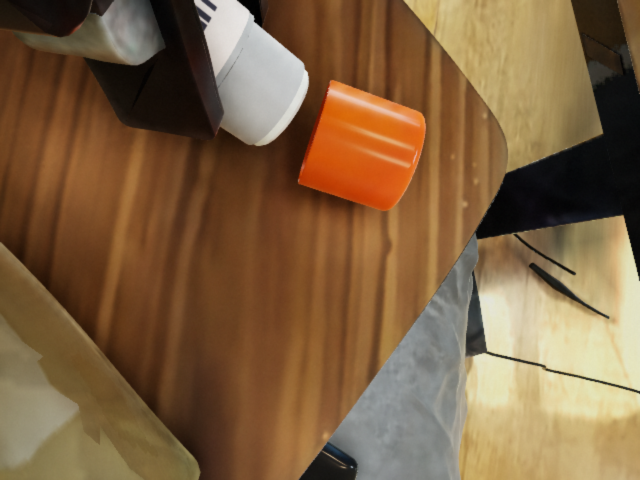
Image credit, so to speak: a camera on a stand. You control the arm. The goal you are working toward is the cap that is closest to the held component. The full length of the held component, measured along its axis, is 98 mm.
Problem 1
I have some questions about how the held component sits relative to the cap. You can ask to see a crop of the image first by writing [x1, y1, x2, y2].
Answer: [220, 40, 410, 230]
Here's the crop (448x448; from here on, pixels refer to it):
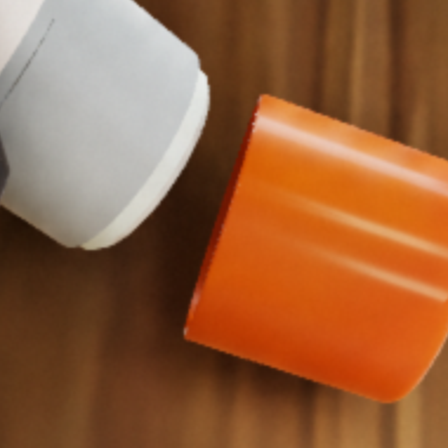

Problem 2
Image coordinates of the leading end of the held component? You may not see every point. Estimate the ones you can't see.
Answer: (148, 166)

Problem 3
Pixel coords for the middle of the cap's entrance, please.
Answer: (220, 219)

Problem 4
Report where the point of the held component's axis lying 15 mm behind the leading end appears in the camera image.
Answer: (31, 80)

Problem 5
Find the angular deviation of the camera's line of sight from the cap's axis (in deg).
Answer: 88.0 degrees

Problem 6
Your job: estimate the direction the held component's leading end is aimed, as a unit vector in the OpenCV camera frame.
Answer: [0.75, 0.43, 0.51]

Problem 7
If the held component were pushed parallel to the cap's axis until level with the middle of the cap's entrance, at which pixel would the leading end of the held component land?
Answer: (228, 194)

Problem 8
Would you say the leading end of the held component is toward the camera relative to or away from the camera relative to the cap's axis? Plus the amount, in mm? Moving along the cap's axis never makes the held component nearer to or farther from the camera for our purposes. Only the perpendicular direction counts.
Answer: Can't tell exactly from this view: probably between 17.0 mm toward and 11.0 mm away. A closer look or another angle would help.

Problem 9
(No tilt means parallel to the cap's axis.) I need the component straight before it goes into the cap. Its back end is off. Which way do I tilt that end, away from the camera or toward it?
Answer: Away from the camera.

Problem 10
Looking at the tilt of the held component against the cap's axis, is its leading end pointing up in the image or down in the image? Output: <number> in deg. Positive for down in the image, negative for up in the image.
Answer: 16.2

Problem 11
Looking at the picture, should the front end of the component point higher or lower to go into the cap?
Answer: higher
